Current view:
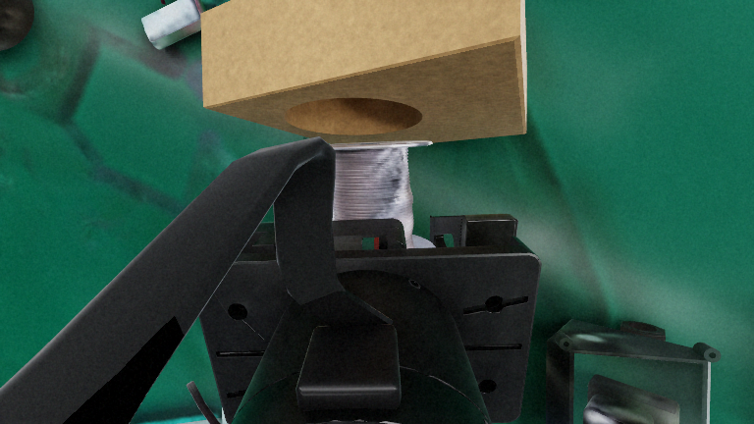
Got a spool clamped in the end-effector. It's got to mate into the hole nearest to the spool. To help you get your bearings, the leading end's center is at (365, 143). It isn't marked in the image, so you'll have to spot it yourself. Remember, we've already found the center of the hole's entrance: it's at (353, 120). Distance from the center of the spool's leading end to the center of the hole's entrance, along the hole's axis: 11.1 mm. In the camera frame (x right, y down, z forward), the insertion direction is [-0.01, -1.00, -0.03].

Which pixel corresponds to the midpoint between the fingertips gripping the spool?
(375, 229)

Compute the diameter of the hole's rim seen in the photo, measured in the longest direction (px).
139 px

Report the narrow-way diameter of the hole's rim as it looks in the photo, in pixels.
37 px

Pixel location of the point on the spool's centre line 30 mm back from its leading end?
(367, 201)

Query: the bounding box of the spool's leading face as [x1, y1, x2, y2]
[297, 140, 432, 146]

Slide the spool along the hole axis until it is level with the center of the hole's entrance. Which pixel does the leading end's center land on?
(364, 120)

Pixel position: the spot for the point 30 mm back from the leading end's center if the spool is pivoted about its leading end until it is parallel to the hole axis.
(365, 202)

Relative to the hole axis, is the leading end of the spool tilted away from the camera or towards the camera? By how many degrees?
towards, 12°

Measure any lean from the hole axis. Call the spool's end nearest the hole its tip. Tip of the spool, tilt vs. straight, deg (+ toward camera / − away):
12°

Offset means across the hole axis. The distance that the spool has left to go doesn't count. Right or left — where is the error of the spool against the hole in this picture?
Right

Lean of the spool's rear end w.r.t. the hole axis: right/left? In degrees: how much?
right, 2°
